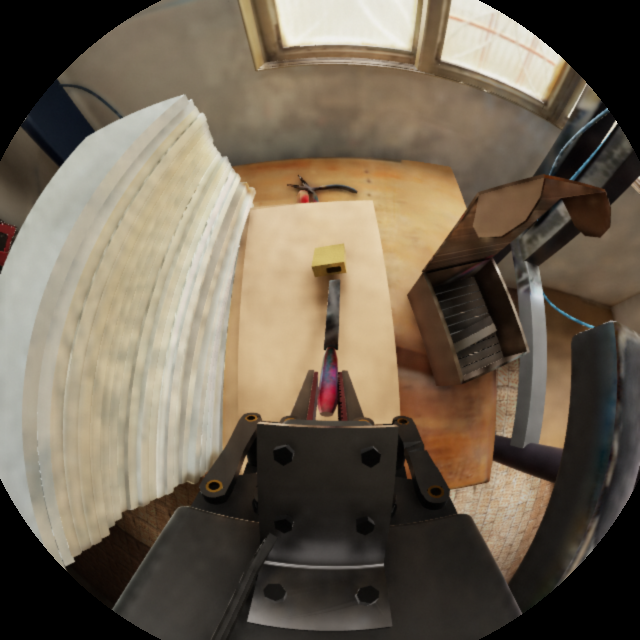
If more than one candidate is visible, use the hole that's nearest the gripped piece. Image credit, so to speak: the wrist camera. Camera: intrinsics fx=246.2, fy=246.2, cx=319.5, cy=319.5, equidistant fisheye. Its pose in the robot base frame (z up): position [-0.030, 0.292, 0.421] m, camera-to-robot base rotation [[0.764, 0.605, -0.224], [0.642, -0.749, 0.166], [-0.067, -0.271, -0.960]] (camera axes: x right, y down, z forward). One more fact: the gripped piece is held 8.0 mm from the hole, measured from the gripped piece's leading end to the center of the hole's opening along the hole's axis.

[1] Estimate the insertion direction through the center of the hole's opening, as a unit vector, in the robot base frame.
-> [-0.53, 0.70, -0.48]
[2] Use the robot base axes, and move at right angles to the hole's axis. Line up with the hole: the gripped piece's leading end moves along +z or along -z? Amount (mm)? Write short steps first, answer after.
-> Move right ≈ -1.8 mm, along [0.81, 0.59, -0.03]
Move to the far side ≈ -9.8 mm, along [0.26, -0.40, -0.88]
z: -1.8 × -0.03 + -9.8 × -0.88 = 8.7 mm
Final answer: 8.7 mm +z
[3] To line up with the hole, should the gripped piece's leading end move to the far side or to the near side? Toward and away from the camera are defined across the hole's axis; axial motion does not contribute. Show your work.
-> Leading end at (334,280), hole at (333,269)
Gap along the axis ≈ 8.0 mm
Pushed straight in, it lands at (335,276)
Its miss has a component of 6.7 px to the far side
Scale that way ≈ 0.69 px/mm
Offset = 6.7 / 0.69 = 9.7 mm
Final answer: near side
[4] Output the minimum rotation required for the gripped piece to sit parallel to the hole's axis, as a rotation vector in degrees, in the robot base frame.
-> [0, 0, 0]
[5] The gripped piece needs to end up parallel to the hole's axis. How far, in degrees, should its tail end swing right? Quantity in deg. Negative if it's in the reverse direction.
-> 0
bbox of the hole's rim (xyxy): [326, 266, 341, 273]
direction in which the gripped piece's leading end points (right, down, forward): [0.08, -0.71, 0.70]
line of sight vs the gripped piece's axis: 36°
